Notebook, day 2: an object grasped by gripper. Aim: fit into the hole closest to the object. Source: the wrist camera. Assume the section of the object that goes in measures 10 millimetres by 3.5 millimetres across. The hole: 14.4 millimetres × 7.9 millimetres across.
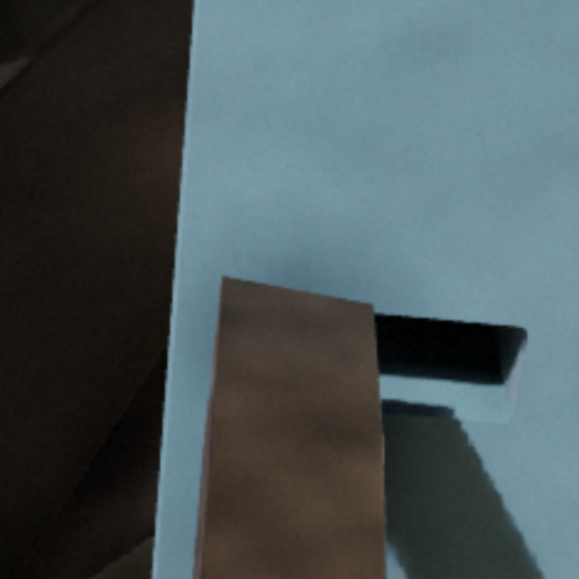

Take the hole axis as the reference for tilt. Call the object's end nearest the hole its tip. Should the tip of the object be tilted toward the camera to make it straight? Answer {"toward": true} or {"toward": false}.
{"toward": false}

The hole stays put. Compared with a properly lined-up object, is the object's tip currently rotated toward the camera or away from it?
The tip is rotated 5° toward the camera.

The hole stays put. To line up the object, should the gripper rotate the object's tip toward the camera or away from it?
Rotate the tip 5° away from the camera.

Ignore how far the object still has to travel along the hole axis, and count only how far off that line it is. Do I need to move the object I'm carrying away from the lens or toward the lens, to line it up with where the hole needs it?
I need to move it away from the lens.

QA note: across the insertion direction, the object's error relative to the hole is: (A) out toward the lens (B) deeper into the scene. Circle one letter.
A

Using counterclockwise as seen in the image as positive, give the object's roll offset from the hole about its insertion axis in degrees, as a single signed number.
-6

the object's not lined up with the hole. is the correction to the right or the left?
to the right
